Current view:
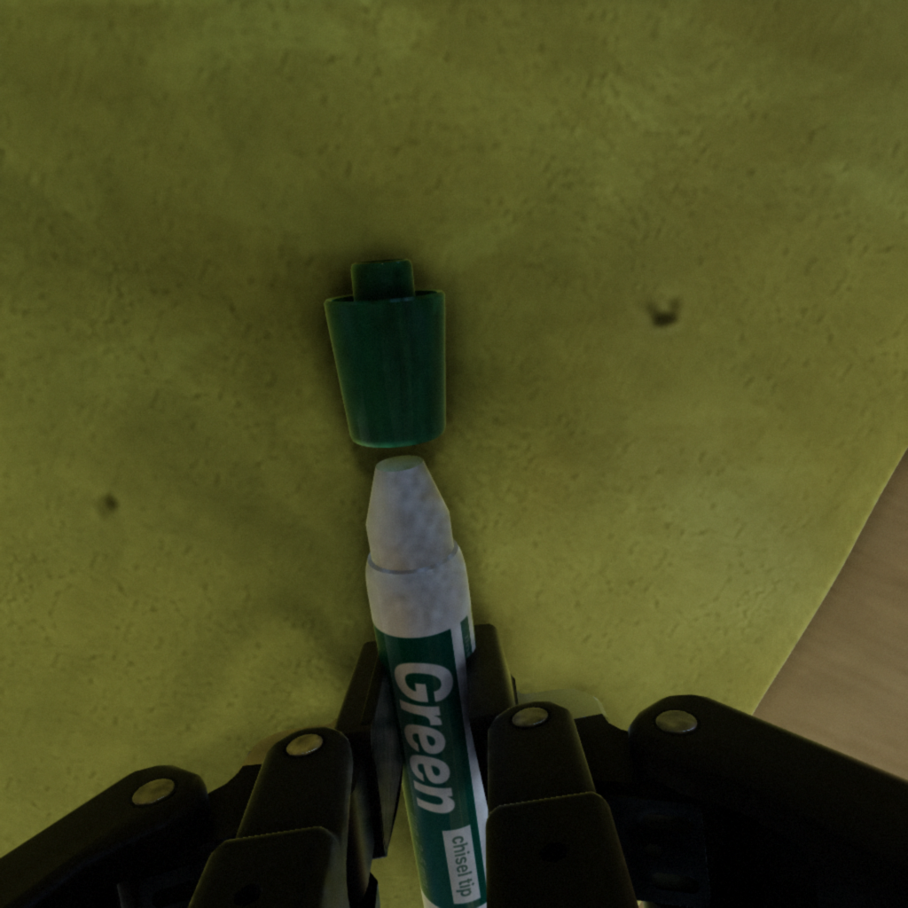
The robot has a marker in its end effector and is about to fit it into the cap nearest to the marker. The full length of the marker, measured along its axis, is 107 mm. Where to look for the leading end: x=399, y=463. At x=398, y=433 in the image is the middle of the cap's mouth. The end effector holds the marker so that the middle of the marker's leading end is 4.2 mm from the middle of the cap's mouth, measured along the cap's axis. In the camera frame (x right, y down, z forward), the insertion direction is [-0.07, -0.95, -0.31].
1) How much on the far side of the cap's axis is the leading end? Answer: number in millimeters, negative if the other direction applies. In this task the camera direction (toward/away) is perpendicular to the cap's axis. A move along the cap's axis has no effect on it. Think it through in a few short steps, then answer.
Leading end at x=399, y=463, cap at x=398, y=433
Gap along the axis ≈ 4.2 mm
Pushed straight in, it lands at x=396, y=438
Its miss has a component of 4.9 px to the near side
Scale that way ≈ 1.66 px/mm
Offset = 4.9 / 1.66 = 3.0 mm
=> -3.0
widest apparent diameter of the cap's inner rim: 87 px
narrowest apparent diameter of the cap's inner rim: 24 px
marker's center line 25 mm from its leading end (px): x=419, y=595
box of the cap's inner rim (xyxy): [355, 421, 441, 447]
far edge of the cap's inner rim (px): x=397, y=422
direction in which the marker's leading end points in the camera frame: [-0.12, -0.94, -0.31]
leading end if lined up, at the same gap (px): x=400, y=457
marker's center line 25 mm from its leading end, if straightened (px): x=412, y=595
